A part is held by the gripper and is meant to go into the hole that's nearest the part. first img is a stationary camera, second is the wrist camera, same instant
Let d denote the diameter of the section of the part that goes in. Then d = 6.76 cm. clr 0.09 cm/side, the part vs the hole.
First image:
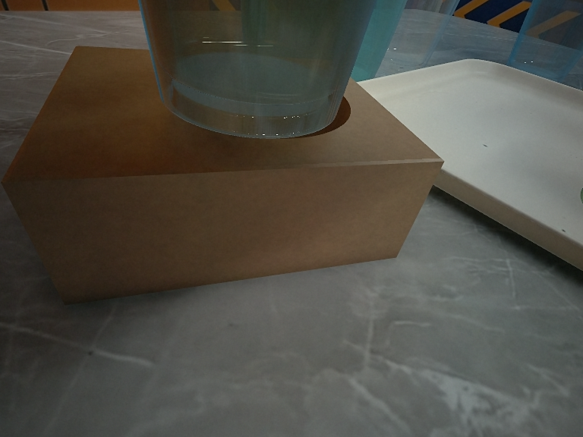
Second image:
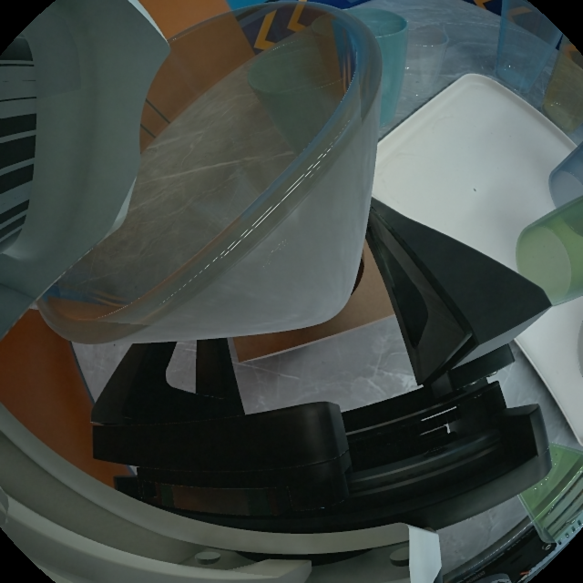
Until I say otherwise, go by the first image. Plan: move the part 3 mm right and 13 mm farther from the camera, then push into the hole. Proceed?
Yes. It's already straight, so go ahead.
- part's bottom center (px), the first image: (251, 100)
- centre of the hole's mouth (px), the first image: (261, 94)
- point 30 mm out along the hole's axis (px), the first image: (268, 2)
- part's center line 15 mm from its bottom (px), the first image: (254, 53)
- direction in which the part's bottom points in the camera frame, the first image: [-0.14, 0.76, 0.63]
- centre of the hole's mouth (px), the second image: (311, 260)
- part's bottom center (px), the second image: (307, 279)
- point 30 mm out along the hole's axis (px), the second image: (300, 245)
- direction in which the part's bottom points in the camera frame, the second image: [0.27, 0.19, 0.94]
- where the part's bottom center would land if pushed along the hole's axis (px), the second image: (308, 280)
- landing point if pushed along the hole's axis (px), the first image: (251, 106)
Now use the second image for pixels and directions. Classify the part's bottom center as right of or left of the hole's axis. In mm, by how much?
3 mm left
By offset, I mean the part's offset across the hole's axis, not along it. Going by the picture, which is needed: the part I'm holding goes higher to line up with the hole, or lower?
higher
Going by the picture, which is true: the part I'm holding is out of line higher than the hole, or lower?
lower
